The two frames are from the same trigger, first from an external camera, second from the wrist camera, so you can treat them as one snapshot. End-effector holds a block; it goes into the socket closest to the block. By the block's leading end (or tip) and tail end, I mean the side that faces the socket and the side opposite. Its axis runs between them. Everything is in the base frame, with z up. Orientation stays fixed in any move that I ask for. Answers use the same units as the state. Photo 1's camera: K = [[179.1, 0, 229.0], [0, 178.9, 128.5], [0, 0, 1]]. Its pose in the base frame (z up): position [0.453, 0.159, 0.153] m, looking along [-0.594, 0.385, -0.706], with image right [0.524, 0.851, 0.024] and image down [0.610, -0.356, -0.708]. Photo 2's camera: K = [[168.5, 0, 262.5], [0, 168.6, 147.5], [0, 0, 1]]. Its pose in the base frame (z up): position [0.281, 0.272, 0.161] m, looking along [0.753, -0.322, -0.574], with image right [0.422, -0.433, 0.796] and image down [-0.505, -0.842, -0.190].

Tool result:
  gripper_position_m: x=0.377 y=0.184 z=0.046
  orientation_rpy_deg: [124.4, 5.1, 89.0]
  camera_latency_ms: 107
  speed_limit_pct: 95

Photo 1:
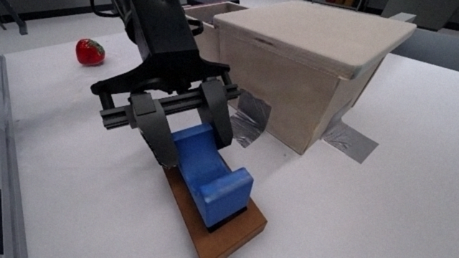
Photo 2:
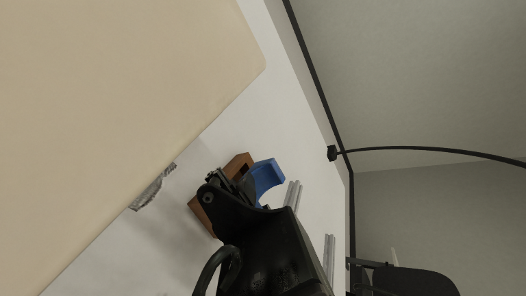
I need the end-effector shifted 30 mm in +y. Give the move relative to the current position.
x=0.000 y=0.030 z=0.000
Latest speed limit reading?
95%
